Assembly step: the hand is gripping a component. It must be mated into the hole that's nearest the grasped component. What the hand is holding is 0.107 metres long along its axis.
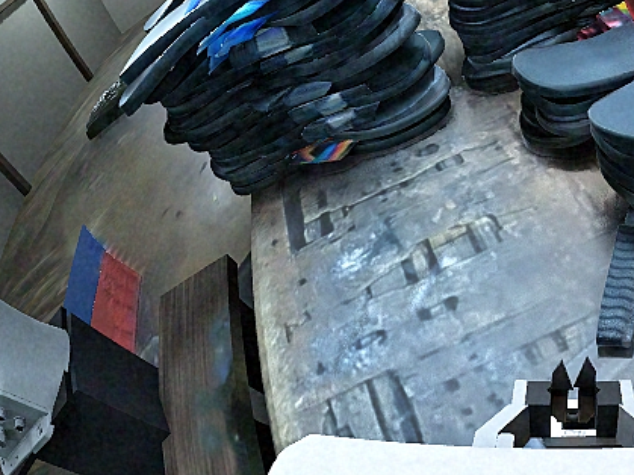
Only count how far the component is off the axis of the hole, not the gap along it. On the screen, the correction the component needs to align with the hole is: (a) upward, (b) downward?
(a) upward

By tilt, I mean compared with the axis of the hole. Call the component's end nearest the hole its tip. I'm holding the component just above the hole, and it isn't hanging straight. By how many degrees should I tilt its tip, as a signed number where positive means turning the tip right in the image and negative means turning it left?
3°

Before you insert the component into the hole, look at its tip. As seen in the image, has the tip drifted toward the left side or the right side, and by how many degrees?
The left side, 3 degrees

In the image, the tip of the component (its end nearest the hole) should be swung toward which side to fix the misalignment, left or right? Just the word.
right

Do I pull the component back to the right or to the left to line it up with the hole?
right

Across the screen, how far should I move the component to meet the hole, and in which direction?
6 mm to the right

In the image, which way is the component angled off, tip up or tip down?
Tip up

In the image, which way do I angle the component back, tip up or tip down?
Tip down
